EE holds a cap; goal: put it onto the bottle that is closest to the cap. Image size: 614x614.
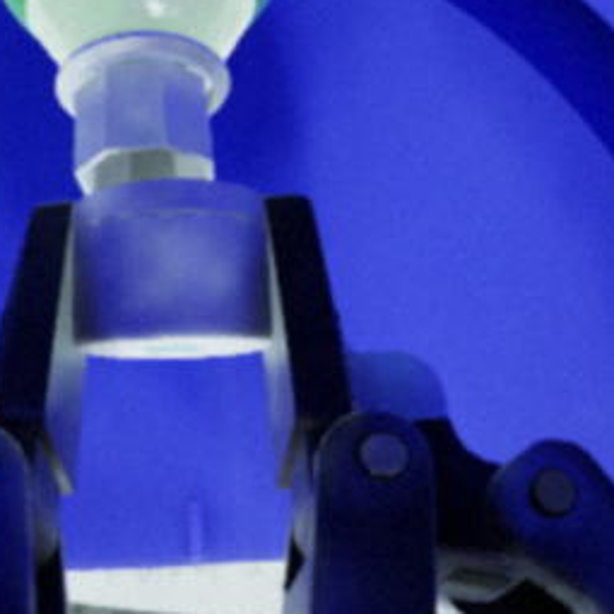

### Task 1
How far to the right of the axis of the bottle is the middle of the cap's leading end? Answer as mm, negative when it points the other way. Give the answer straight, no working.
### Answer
3.7

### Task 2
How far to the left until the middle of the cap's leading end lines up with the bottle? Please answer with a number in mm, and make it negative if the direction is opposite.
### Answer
3.7

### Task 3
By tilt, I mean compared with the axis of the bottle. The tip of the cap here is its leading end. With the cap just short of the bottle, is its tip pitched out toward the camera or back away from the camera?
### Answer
Out toward the camera

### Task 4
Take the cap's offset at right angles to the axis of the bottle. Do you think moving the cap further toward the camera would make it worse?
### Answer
Yes

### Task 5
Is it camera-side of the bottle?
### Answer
Yes.
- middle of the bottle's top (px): x=146, y=179
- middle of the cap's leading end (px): x=170, y=210
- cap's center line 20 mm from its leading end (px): x=174, y=344
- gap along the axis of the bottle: 10.9 mm
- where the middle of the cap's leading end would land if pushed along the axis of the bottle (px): x=167, y=147
